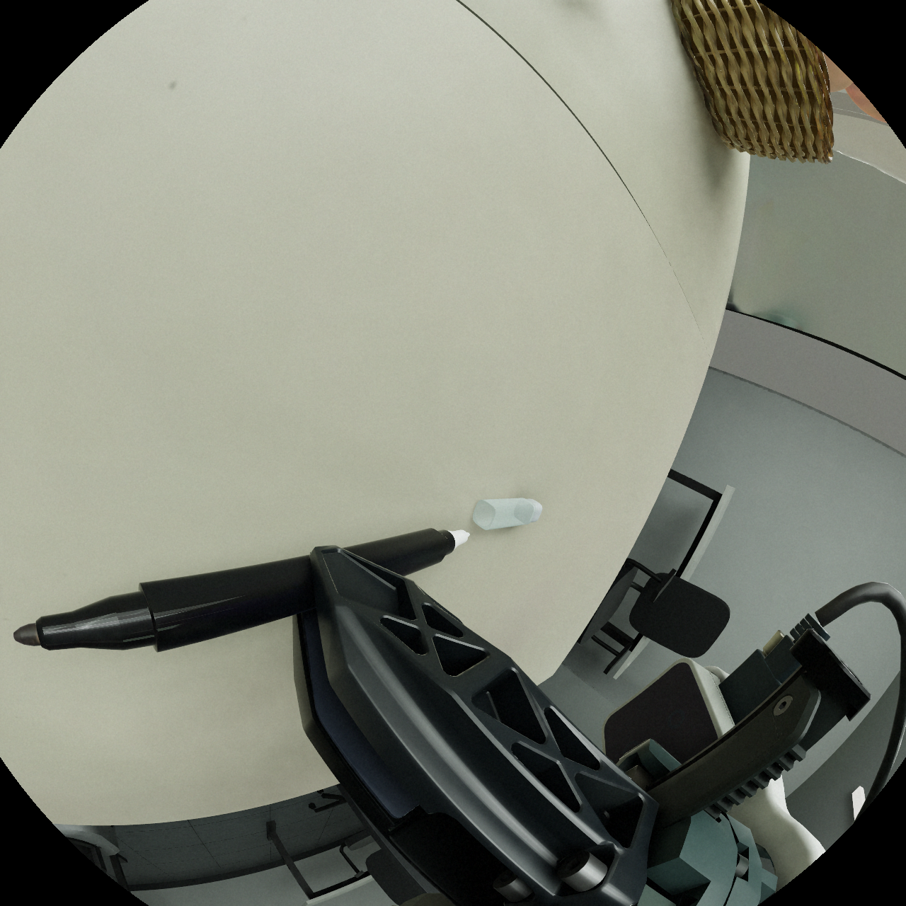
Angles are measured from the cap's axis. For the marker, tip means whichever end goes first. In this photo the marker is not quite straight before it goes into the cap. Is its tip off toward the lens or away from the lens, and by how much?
Away from the lens, 17°
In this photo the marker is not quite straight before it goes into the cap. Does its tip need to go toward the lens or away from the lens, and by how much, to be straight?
Toward the lens, 17°
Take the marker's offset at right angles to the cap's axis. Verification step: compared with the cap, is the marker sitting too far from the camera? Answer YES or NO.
NO
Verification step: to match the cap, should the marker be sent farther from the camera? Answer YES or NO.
YES
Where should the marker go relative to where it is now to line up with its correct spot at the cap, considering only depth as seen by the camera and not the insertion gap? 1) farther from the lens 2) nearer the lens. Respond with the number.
1
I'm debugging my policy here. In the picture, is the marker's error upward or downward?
Downward
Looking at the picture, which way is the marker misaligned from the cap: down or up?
Down
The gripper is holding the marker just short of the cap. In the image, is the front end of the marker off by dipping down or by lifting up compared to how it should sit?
up
